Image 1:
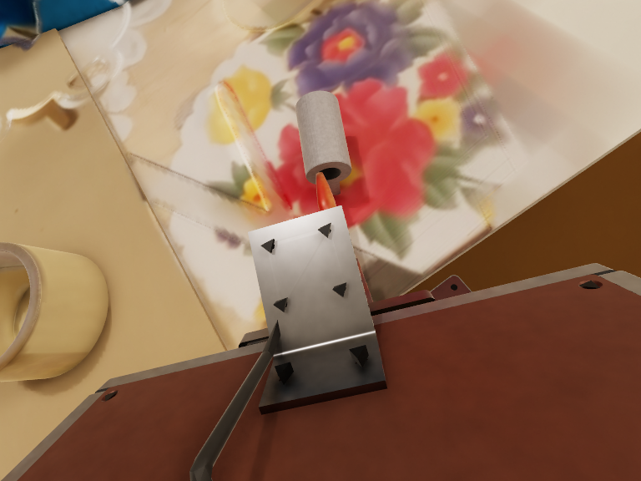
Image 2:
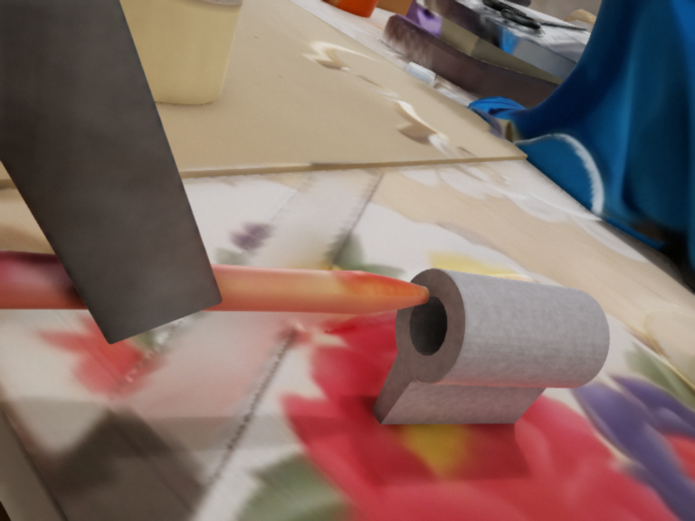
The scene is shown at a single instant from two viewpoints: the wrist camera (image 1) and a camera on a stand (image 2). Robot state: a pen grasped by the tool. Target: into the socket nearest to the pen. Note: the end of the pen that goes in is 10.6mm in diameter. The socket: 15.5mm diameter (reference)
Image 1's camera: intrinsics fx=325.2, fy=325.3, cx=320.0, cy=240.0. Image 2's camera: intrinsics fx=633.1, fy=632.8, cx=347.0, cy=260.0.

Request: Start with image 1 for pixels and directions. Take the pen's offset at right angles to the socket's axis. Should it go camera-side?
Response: No.
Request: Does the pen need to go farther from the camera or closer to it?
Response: Farther from the camera, by 5 mm.
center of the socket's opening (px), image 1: (328, 174)
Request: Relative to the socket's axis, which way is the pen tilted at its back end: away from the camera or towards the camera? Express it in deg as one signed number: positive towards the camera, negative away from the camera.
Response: -1.6
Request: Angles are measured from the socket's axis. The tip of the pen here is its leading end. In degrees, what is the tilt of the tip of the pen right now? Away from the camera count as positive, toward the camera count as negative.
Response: -1.6°
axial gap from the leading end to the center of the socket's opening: 1 mm
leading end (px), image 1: (319, 173)
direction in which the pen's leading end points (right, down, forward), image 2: [0.85, 0.06, 0.53]
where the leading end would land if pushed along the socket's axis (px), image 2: (427, 295)
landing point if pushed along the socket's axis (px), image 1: (319, 172)
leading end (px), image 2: (423, 295)
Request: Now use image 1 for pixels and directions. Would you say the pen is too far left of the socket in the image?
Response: Yes
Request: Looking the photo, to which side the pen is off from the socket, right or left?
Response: Left
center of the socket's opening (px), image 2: (427, 325)
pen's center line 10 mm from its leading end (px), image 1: (322, 188)
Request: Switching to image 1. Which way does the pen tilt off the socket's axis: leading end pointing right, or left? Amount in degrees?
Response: 3.8° left
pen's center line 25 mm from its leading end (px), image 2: (341, 292)
